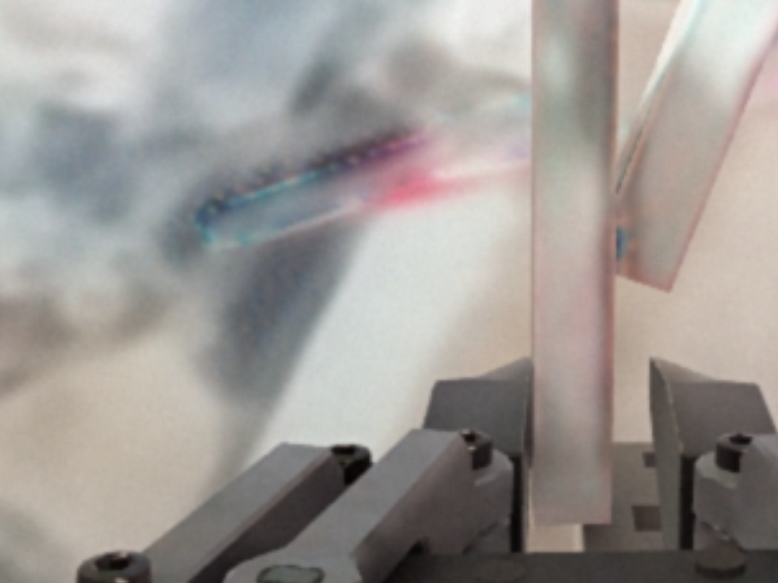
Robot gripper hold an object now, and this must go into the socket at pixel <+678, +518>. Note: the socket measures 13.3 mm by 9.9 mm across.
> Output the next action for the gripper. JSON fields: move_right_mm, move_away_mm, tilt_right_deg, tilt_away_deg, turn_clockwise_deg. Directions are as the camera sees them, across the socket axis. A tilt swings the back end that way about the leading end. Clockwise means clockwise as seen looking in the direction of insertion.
{"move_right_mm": 15.8, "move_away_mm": 1.9, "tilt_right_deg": 1, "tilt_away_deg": 7, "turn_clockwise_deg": 4}
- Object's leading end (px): [570, 511]
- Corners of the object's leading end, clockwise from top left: [530, 500], [605, 496], [611, 523], [534, 527]
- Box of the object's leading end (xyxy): [530, 496, 611, 527]
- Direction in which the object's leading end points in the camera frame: [0.01, 0.97, 0.25]
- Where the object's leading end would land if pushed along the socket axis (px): [570, 520]
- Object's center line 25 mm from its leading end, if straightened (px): [572, 343]
